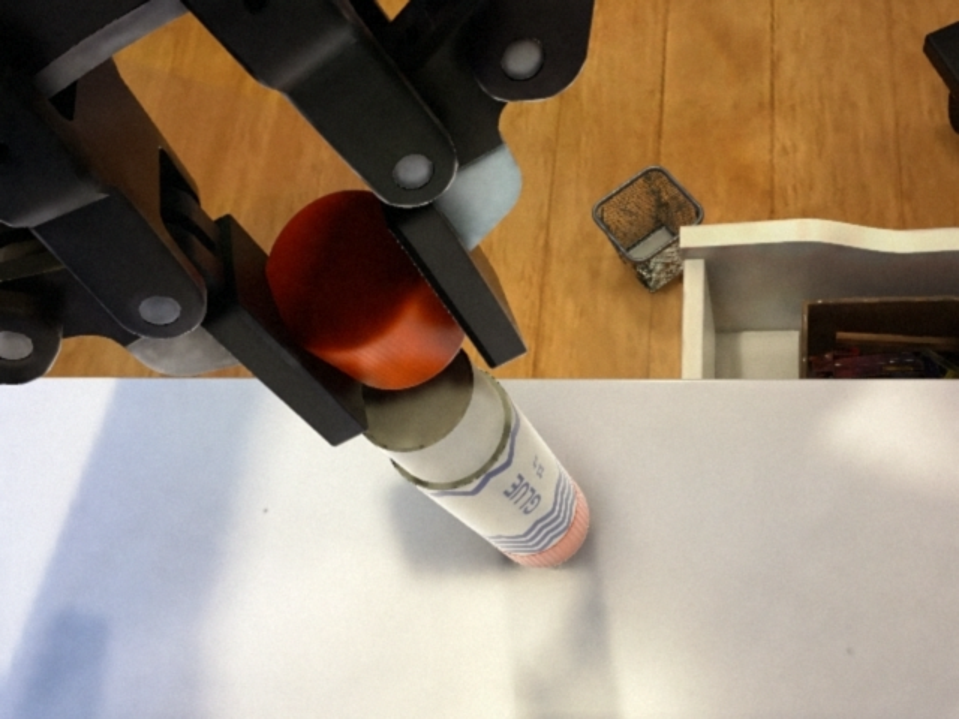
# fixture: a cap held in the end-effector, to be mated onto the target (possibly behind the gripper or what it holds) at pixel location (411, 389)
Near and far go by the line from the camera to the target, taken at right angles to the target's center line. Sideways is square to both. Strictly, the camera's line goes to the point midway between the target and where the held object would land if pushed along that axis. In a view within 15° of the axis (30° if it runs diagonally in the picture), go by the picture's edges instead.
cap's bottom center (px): (399, 315)
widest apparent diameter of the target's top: 133 px
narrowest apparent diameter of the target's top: 112 px
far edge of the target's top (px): (374, 348)
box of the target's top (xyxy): [351, 328, 473, 452]
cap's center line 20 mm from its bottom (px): (350, 276)
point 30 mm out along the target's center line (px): (338, 316)
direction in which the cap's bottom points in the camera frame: [0.30, 0.26, 0.92]
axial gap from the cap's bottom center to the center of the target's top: 6.7 mm
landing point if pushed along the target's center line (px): (413, 331)
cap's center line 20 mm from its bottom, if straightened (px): (351, 260)
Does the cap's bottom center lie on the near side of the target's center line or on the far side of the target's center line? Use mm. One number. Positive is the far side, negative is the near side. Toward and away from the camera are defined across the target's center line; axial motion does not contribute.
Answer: 8.8
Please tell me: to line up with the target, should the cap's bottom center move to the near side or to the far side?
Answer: near side
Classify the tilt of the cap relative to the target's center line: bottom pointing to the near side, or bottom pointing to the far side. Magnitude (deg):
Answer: far side, 6°
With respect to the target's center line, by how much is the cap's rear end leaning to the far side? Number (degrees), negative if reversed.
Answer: -6
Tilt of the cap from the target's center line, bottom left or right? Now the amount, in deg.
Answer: right, 5°
